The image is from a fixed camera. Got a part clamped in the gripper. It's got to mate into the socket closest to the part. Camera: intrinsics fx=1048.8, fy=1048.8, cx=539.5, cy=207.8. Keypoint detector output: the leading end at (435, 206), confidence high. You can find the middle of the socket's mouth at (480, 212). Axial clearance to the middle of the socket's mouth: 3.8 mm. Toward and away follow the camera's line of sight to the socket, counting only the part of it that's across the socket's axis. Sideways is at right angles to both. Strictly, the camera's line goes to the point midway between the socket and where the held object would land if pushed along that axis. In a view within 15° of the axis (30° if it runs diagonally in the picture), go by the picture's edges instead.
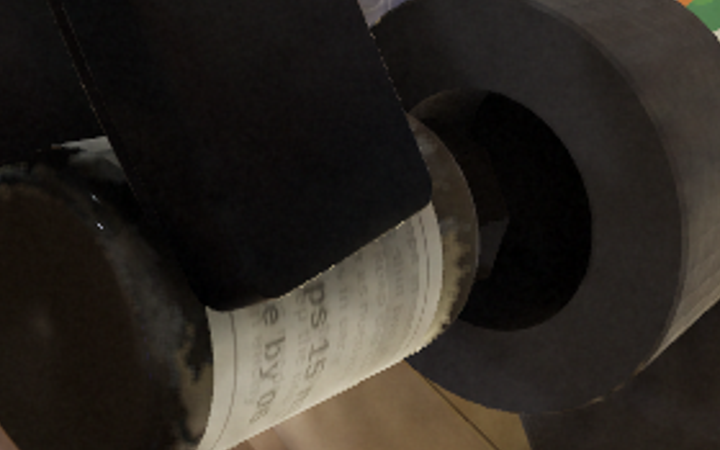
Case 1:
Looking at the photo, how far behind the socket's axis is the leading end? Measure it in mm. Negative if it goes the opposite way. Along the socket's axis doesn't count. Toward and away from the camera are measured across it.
2

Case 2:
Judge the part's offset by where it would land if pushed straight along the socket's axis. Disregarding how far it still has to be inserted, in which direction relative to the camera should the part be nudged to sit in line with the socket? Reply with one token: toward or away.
toward

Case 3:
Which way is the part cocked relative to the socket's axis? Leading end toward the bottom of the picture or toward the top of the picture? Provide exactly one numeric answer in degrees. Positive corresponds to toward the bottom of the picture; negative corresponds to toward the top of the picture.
4

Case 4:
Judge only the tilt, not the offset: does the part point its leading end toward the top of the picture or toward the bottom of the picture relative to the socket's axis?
down

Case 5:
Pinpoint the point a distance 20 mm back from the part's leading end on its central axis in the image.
(303, 249)

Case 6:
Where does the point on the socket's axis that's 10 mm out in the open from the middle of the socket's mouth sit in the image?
(426, 239)

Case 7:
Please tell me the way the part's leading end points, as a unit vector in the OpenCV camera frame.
[0.53, -0.20, 0.83]

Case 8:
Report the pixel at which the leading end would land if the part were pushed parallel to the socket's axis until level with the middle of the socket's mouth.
(456, 197)
